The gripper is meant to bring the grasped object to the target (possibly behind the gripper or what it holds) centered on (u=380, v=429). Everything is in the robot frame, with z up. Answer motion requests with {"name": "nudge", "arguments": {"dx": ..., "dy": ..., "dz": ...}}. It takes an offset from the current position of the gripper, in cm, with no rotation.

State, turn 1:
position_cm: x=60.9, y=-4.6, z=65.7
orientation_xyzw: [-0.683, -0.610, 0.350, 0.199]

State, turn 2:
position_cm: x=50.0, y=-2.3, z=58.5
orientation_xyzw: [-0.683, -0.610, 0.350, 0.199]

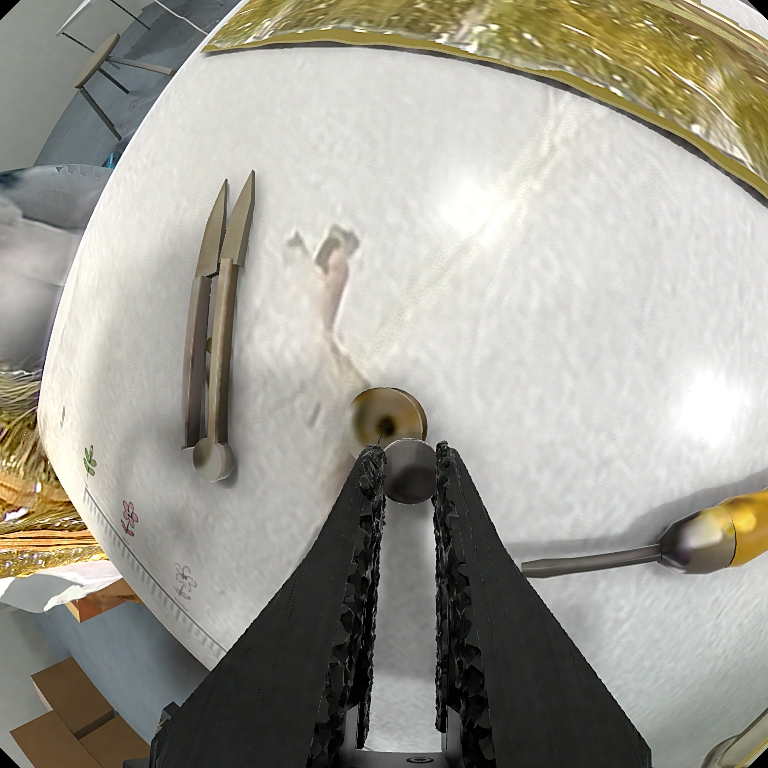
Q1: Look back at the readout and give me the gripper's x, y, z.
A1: x=50.0, y=-2.3, z=58.5

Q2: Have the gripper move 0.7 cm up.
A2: {"name": "nudge", "arguments": {"dx": 0.0, "dy": 0.0, "dz": 0.7}}

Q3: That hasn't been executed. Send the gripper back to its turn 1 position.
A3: {"name": "nudge", "arguments": {"dx": 10.9, "dy": -2.3, "dz": 7.2}}
